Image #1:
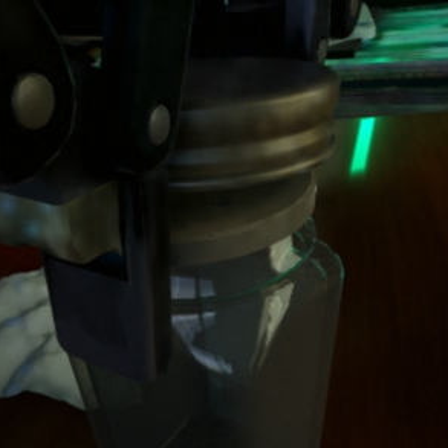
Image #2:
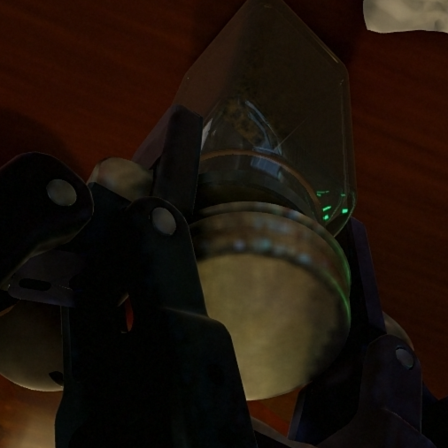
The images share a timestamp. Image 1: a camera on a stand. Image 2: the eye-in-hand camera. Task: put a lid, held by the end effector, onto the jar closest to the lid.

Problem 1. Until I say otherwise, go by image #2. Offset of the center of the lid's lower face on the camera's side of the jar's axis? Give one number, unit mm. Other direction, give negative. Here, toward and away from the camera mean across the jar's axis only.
-1.3

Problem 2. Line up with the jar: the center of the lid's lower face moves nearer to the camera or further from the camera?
nearer

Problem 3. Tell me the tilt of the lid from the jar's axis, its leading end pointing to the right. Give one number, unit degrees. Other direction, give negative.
-4

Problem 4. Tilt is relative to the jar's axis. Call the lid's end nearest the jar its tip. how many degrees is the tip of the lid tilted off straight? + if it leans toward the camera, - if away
+5°

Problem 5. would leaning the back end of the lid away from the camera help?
no
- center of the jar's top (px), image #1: (189, 182)
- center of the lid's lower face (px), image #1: (193, 147)
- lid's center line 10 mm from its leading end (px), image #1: (192, 88)
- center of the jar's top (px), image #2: (228, 267)
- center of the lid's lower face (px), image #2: (243, 289)
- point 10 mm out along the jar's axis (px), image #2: (224, 298)
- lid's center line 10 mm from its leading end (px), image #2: (244, 325)
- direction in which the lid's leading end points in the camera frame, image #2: [0.02, -0.63, 0.78]
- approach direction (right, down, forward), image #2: [0.08, -0.56, 0.83]
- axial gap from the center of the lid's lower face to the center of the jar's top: 4.9 mm
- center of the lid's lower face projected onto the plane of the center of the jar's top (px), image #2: (245, 274)
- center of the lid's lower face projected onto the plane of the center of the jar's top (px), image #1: (195, 173)
